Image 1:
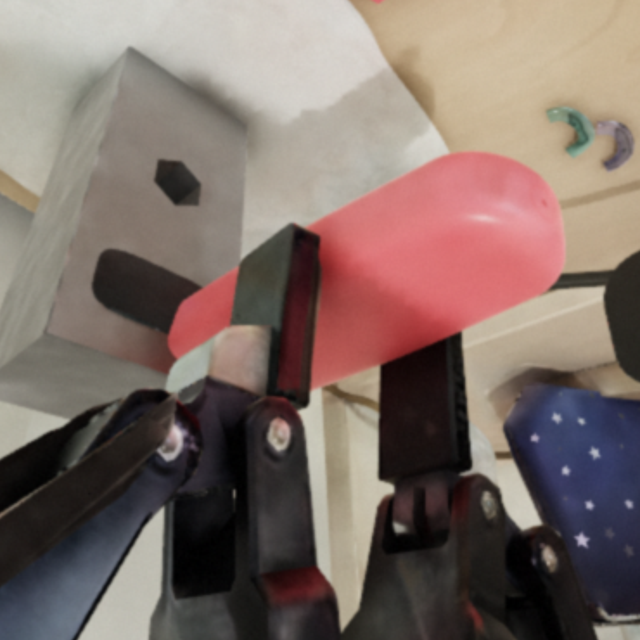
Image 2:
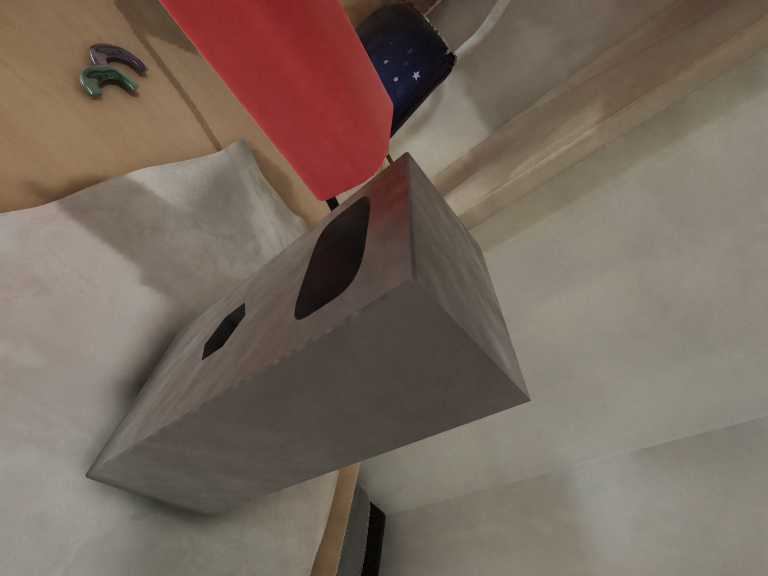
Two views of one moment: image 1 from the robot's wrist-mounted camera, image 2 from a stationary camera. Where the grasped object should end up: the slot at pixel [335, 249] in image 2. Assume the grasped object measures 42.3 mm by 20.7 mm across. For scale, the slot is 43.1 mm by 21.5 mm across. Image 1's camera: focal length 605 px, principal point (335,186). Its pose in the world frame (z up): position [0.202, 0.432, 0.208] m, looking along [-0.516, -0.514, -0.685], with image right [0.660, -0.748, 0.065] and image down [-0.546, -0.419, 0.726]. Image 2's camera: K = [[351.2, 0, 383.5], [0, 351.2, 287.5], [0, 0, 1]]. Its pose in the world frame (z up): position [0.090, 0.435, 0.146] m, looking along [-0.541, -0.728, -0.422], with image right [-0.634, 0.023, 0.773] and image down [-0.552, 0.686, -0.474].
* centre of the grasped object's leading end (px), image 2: (357,145)

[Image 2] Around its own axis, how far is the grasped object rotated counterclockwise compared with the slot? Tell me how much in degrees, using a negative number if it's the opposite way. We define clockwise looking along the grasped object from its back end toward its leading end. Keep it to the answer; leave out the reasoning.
-7
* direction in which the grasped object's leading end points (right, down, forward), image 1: [-0.63, 0.43, 0.64]
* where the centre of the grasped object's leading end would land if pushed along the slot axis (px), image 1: (210,365)
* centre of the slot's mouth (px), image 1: (160,297)
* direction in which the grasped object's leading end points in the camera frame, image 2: [0.49, 0.60, 0.63]
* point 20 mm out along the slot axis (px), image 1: (201,268)

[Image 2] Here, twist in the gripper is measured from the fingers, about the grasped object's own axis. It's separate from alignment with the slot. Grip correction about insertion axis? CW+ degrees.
-4°
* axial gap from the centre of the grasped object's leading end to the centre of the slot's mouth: 12 mm
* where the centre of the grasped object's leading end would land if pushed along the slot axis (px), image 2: (385,179)

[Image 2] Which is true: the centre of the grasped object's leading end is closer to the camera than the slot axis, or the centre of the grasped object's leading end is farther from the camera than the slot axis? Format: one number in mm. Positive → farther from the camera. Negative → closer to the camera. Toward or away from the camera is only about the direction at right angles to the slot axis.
13

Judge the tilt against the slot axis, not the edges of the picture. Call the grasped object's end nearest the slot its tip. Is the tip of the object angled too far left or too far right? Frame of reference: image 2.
Too far left
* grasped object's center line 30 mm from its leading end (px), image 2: (278,22)
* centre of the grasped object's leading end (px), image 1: (235,351)

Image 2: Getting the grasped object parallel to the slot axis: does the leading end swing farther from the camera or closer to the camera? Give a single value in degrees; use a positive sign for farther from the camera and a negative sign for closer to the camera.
-10

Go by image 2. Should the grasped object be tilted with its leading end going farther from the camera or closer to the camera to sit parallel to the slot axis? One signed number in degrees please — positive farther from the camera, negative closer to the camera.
-10

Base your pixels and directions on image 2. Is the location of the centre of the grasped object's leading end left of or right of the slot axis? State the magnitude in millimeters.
right, 22 mm

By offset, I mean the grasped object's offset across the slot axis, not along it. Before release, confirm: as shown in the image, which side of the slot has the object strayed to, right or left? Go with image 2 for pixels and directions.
Right
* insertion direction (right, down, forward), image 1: [-0.72, 0.51, 0.47]
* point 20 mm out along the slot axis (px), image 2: (273,189)
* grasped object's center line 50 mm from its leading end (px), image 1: (345,296)
